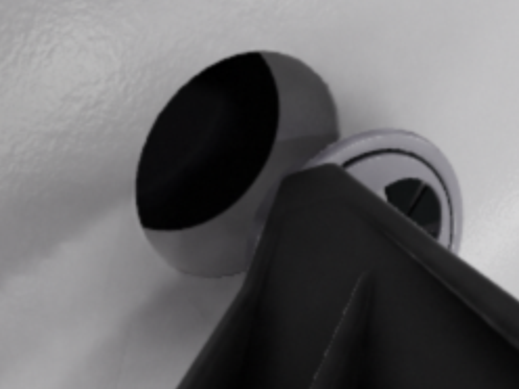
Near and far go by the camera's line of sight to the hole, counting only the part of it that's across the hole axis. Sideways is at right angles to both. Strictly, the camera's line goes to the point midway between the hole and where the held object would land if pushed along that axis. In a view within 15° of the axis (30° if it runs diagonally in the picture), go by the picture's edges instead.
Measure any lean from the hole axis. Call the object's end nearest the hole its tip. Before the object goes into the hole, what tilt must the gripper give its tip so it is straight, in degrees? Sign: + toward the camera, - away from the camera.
+7°
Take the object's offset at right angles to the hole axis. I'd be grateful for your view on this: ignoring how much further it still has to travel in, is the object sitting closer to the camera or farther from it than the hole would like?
farther
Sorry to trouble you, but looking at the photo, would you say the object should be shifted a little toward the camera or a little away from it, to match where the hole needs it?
toward
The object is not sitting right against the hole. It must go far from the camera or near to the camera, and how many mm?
Near to the camera, by 27 mm.
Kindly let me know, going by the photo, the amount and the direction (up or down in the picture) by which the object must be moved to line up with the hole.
Up, 2 mm
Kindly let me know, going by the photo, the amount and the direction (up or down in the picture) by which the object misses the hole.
Down, 2 mm
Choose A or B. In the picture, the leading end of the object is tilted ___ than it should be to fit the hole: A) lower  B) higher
A
